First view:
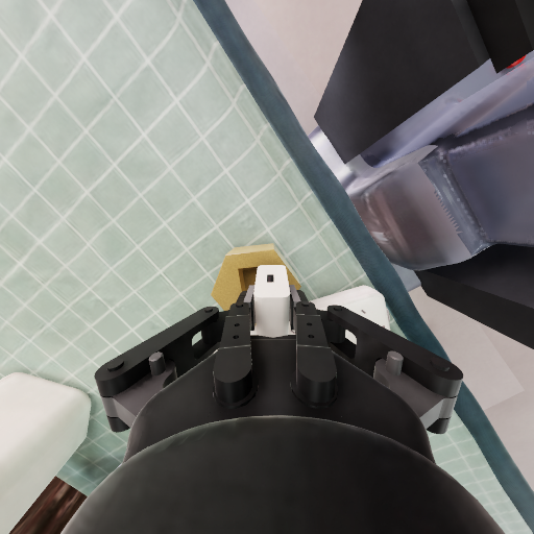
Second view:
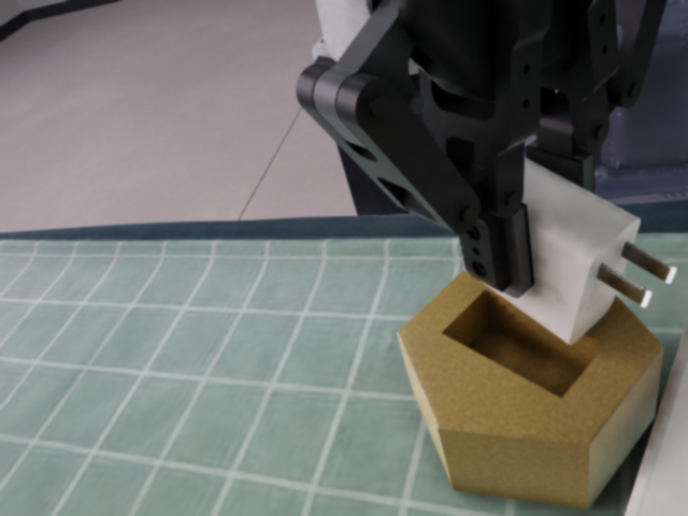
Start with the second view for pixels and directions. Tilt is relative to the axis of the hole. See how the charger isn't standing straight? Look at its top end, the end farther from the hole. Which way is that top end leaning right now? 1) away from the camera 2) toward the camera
2
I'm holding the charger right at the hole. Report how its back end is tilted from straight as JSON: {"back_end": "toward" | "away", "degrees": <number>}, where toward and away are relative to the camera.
{"back_end": "toward", "degrees": 7}
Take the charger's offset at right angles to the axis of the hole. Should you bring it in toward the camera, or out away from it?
In toward the camera
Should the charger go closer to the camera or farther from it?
Closer
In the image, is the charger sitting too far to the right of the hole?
Yes
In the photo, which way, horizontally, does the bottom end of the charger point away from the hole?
Left
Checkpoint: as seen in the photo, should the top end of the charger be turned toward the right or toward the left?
left
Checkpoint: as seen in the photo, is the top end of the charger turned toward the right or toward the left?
right
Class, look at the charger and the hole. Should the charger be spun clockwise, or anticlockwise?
anticlockwise
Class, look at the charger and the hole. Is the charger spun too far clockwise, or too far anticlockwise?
clockwise
